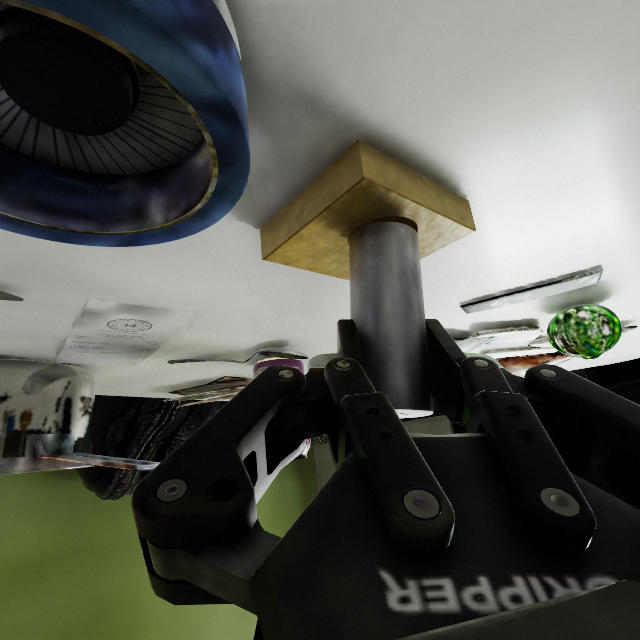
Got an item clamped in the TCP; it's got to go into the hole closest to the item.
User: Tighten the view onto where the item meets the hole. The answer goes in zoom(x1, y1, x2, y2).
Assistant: zoom(250, 110, 540, 400)
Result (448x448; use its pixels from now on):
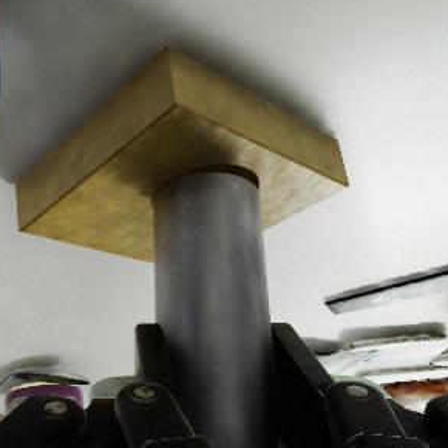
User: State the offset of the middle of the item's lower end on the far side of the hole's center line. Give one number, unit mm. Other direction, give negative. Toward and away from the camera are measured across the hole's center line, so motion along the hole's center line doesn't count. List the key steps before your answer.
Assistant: Leading end at [205, 203], hole at [204, 194]
Gap along the axis ≈ 5.7 mm
Pushed straight in, it lands at [202, 186]
Its miss has a component of 8.4 px nearer to the camera
Scale that way ≈ 1.6 px/mm
Offset = 8.4 / 1.6 = 5.2 mm
Final answer: -5.2
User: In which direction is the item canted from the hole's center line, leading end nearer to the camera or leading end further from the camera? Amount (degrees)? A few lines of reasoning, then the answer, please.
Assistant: If it were straight, the item would be seen about 62° from end-on
It's seen about 59° from end-on
Its rear end leans 62 - 59 = 3° nearer to the camera, so its leading end points further from the camera
Final answer: Further, 3°
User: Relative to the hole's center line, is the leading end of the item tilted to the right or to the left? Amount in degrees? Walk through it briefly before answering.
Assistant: Leading end at [205, 203]
50 mm back along its center line: [214, 363]
If it were straight, that would be at [233, 364]
The difference has a component of 18.8 px to the left
At about 3.73 px/mm, that's 18.8 / 3.73 = 5.0 mm
Its rear end leans asin(5.0 / 50) = 6° that way, so its leading end points to the right
Final answer: Right, 6°
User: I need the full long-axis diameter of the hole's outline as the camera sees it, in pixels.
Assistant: 111 px
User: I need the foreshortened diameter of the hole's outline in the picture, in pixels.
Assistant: 53 px
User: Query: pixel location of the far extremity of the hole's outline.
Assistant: [208, 218]
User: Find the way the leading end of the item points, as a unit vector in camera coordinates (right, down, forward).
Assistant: [0.01, -0.94, 0.34]
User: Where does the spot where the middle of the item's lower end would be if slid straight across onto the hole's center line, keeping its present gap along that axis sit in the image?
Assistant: [207, 211]
